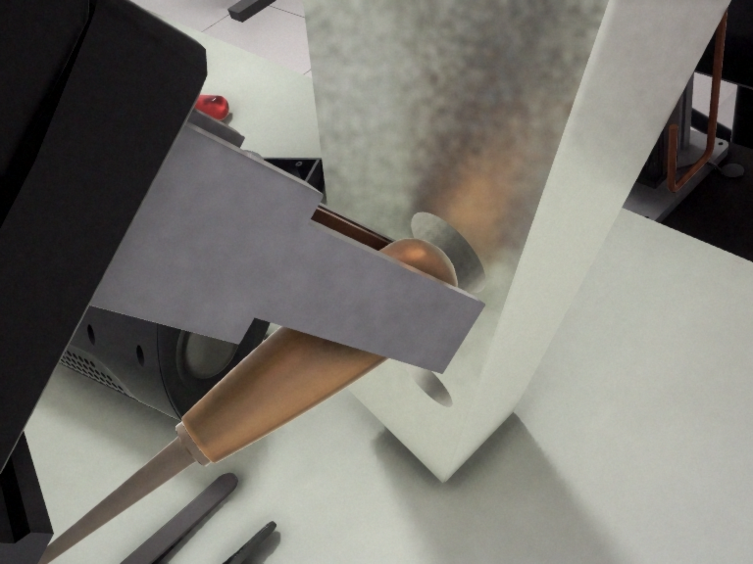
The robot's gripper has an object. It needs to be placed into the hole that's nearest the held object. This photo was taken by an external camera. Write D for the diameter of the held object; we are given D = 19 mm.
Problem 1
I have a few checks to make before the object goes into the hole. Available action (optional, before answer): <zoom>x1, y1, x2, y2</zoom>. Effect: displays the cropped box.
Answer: <zoom>110, 80, 580, 550</zoom>
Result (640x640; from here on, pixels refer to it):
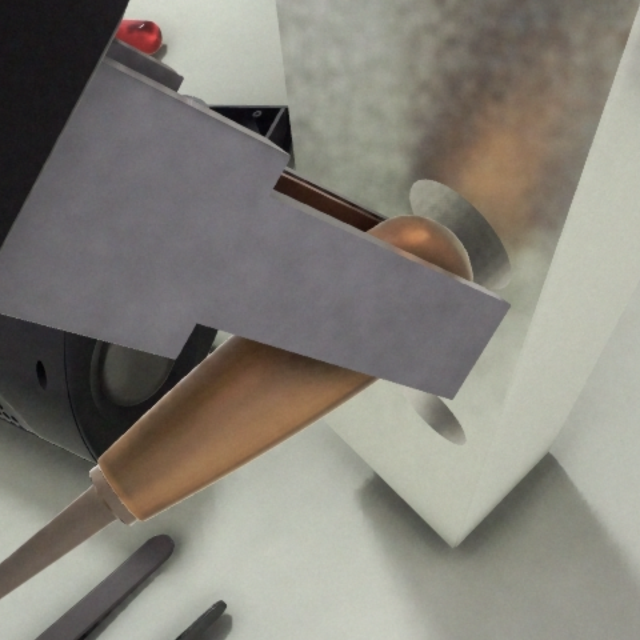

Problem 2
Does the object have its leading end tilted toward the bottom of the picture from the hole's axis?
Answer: yes

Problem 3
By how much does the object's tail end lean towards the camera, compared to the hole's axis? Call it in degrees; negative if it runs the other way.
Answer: -6
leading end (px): (456,242)
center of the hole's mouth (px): (459,235)
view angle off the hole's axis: 66°
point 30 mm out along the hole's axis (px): (315,363)
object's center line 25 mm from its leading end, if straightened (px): (337,349)
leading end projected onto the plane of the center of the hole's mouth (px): (462,237)
